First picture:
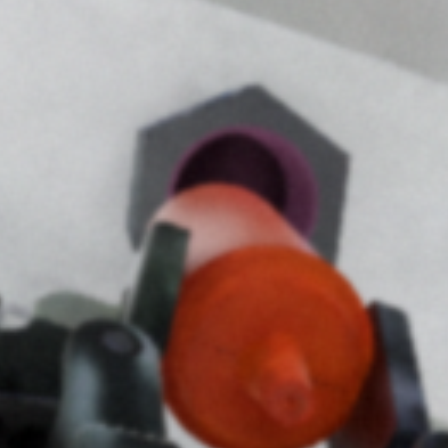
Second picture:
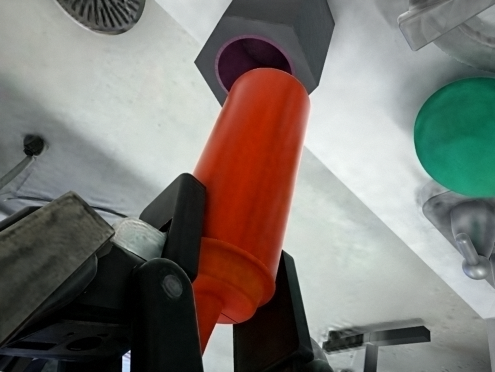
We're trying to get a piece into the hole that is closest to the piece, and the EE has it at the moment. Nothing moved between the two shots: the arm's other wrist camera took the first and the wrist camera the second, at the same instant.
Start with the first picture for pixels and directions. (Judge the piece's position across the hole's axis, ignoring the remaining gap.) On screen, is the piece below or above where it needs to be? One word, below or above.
below
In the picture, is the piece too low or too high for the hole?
It's too low in the picture.
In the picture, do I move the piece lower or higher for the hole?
Move it higher in the picture.
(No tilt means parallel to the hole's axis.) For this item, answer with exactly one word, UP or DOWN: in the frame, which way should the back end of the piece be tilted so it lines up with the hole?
UP
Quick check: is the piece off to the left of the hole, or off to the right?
It's off to the left.
